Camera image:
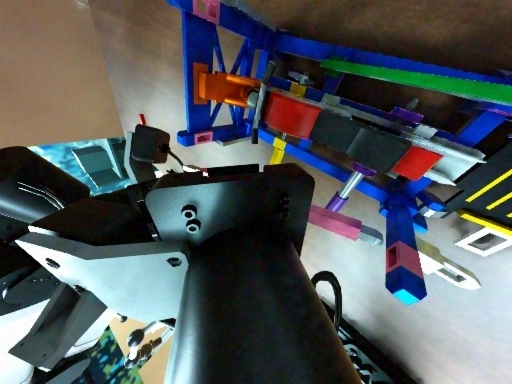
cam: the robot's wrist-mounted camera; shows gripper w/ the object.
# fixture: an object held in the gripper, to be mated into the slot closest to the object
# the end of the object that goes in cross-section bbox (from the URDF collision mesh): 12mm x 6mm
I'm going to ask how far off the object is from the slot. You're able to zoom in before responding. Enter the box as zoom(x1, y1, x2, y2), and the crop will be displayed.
zoom(290, 140, 450, 300)
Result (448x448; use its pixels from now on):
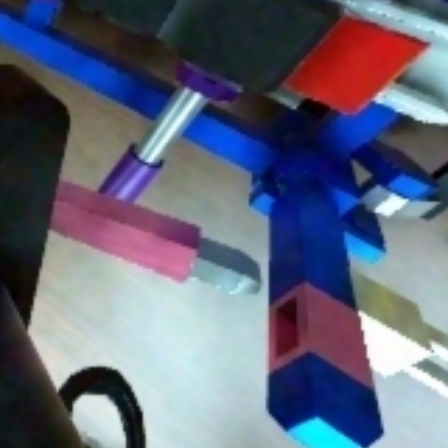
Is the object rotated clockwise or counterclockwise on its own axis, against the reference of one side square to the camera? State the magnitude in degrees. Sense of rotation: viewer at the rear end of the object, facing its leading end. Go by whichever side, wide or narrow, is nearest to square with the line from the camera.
Clockwise, 26°
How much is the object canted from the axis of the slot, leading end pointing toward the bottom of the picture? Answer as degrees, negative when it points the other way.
-14
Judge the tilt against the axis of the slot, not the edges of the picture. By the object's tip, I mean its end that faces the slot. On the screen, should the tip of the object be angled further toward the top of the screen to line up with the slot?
No
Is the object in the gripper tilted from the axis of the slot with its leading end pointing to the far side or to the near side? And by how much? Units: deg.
Near side, 7°
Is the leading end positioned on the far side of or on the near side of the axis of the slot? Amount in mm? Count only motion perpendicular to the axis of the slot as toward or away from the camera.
Near side, 2 mm
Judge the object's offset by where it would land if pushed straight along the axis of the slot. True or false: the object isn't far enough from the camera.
True
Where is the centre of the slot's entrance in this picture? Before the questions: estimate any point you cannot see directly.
(286, 326)
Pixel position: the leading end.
(258, 279)
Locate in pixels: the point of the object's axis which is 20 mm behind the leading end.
(163, 243)
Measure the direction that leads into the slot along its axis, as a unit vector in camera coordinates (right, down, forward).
[0.77, 0.53, -0.36]
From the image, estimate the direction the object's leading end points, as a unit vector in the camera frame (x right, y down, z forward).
[0.82, 0.30, -0.49]
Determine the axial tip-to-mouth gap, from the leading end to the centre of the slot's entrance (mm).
10 mm
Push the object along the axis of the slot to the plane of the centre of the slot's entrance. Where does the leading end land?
(307, 309)
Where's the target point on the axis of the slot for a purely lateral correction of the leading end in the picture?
(239, 297)
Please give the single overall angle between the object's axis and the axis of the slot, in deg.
15°
